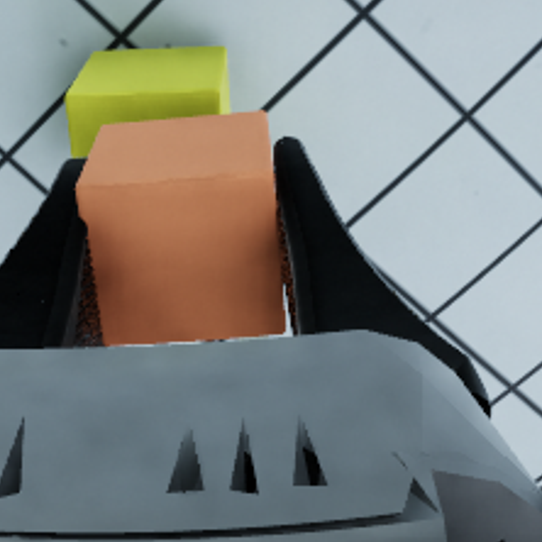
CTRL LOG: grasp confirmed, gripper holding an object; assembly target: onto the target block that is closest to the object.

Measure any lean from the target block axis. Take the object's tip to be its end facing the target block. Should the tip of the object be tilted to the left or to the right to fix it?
The tip should be tilted to the right.

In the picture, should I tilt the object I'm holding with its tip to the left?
No

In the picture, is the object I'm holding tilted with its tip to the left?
Yes

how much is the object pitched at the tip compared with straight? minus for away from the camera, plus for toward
-2°

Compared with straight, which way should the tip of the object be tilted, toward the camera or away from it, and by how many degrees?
Toward the camera, 2°

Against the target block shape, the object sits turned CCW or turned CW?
CCW

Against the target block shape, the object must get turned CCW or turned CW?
CW

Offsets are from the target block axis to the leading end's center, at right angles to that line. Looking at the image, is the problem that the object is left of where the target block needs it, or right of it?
It's right of it.

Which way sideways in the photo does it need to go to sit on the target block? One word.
left
